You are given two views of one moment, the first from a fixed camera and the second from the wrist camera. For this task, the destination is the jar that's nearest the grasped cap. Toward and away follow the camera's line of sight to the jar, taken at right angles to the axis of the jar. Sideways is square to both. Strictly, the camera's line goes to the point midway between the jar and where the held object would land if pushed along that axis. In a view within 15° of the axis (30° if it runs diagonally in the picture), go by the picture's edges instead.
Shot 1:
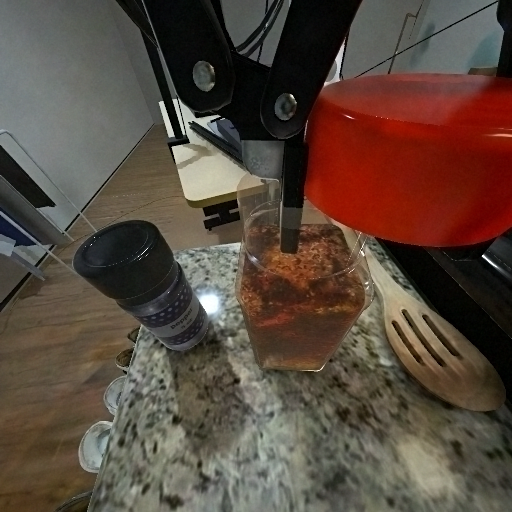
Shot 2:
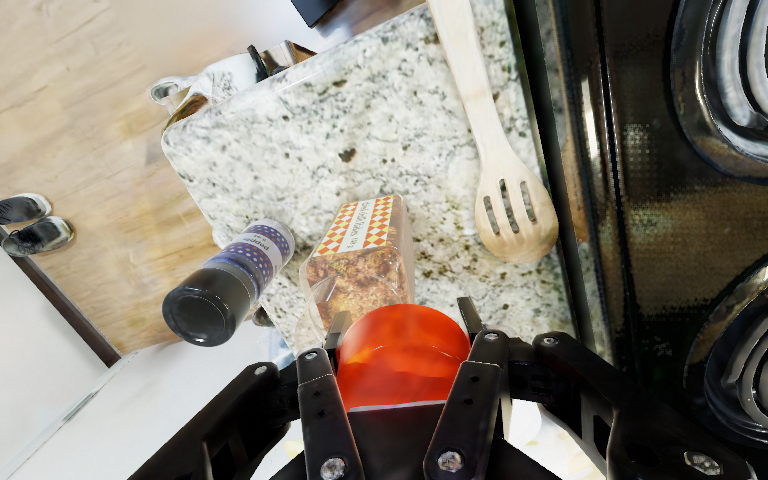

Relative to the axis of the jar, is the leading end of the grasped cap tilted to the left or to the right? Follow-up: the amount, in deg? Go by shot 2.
left, 1°

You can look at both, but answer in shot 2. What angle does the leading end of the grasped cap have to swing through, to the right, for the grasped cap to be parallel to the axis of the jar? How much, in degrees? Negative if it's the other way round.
1

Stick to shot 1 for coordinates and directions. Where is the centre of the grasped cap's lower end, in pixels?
(390, 182)

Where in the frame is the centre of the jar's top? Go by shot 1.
(306, 183)

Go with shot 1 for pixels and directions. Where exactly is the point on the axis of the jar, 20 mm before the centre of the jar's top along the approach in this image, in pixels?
(314, 117)

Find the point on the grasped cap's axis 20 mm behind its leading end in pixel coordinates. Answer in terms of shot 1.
(430, 102)

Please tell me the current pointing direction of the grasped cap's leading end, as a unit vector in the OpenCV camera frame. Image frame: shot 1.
[0.05, 0.66, 0.75]

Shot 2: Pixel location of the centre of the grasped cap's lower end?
(404, 355)

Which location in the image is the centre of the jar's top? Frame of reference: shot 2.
(348, 345)

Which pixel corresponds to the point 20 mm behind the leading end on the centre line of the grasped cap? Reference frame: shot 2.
(406, 393)

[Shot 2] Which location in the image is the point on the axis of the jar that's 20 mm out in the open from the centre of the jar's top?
(340, 380)

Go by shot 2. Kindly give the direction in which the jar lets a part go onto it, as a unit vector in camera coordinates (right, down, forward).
[0.06, -0.41, 0.91]

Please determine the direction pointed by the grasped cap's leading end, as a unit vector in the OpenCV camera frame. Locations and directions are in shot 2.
[0.04, -0.42, 0.91]

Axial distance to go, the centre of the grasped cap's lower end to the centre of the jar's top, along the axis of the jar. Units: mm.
3 mm

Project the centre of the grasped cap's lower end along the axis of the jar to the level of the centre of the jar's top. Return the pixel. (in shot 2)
(404, 350)

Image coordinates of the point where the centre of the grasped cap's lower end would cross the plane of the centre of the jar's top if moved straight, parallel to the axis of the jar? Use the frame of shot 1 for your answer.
(386, 191)

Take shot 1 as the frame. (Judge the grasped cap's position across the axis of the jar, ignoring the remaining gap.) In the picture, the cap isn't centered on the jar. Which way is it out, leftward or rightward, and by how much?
Rightward, 26 mm

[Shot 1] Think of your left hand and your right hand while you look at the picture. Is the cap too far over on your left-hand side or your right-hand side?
It's too far over on the right-hand side.
